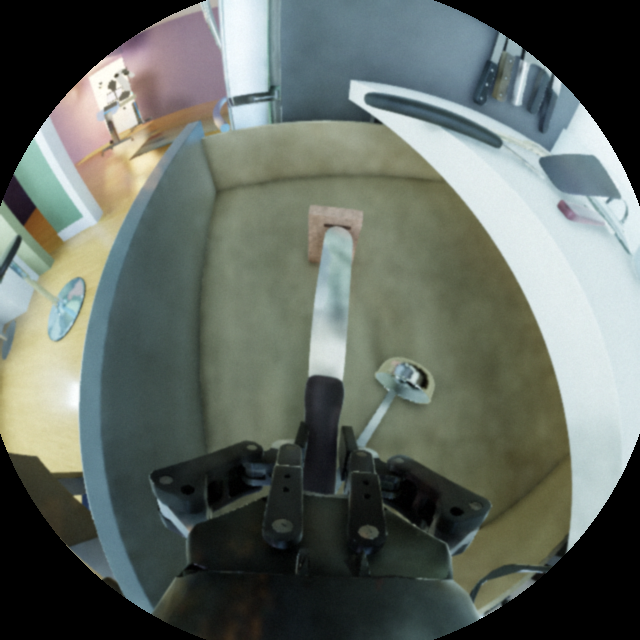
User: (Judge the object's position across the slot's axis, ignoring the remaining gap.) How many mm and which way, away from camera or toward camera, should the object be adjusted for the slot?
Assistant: 2.6 mm away from the camera.
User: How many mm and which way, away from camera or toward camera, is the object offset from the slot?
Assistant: 2.6 mm toward the camera.
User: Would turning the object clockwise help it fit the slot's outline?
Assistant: No.
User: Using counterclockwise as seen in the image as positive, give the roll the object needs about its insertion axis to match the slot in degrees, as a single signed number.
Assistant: 9.8
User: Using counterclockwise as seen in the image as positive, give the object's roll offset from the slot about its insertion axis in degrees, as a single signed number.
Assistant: -9.8
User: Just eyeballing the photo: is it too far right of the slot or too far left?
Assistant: It's too far right.
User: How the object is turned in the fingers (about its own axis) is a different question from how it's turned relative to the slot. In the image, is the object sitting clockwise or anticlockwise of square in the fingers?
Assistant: clockwise
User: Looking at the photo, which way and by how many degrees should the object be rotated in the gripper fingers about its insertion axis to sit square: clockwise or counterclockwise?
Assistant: counterclockwise, 11.7°
